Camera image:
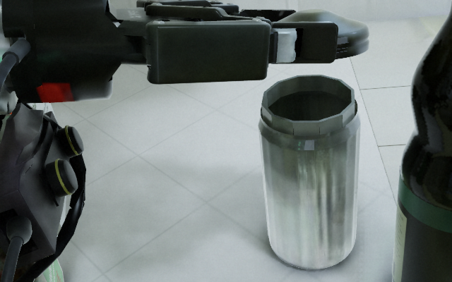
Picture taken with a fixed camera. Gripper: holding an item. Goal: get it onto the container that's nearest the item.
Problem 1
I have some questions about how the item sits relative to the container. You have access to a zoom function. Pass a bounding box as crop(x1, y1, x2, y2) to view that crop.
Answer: crop(220, 0, 420, 200)
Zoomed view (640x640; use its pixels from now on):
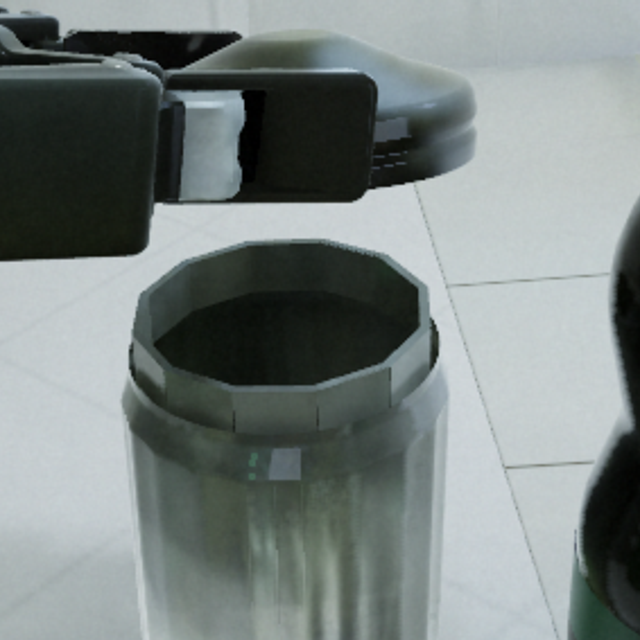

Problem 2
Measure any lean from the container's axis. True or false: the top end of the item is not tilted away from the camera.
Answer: False

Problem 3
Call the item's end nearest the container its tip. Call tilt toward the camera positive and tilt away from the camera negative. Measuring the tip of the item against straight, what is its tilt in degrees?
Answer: +15°

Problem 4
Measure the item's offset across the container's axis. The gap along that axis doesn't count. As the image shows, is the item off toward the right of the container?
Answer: Yes

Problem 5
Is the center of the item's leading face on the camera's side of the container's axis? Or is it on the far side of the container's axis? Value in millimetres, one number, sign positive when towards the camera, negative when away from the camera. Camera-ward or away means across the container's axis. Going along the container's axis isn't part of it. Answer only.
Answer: 1.3

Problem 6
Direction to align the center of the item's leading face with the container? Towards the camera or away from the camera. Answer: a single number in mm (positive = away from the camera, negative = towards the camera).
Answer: 1.3

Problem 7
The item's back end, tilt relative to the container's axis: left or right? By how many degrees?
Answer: 1 deg right

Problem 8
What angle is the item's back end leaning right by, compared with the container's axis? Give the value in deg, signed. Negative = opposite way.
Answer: 1
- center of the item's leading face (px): (292, 156)
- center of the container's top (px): (279, 308)
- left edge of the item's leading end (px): (115, 162)
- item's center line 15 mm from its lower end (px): (292, 77)
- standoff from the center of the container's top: 35.0 mm
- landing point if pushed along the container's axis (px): (296, 311)
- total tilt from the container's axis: 15 deg
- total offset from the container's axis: 3.5 mm
